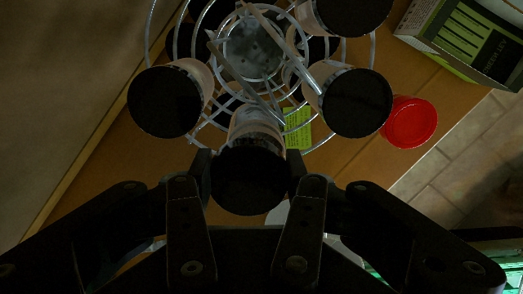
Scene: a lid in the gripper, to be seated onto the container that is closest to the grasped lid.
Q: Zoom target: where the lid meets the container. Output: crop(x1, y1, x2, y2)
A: crop(160, 60, 310, 210)
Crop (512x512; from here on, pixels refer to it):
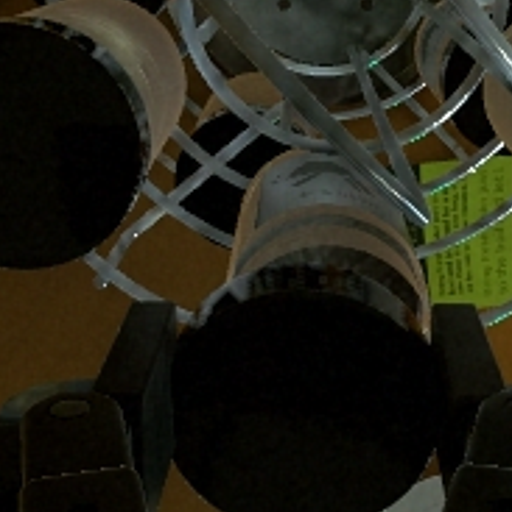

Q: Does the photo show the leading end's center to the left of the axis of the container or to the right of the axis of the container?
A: left

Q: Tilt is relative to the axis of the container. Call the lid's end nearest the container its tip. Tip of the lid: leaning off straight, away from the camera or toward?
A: Toward

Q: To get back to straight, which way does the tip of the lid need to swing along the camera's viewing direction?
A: Away from the camera

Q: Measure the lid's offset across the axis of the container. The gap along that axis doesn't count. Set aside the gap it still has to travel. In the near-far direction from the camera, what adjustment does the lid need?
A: Move it farther from the camera.

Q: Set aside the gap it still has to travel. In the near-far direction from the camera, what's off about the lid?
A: It's too near the camera.

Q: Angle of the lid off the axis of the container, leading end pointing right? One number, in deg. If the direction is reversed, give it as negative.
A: 1
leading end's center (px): (303, 383)
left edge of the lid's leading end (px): (170, 388)
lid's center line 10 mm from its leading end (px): (302, 413)
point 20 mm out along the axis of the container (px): (328, 356)
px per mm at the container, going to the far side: 4.5
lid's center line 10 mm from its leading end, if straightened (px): (303, 409)
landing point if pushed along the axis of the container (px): (302, 304)
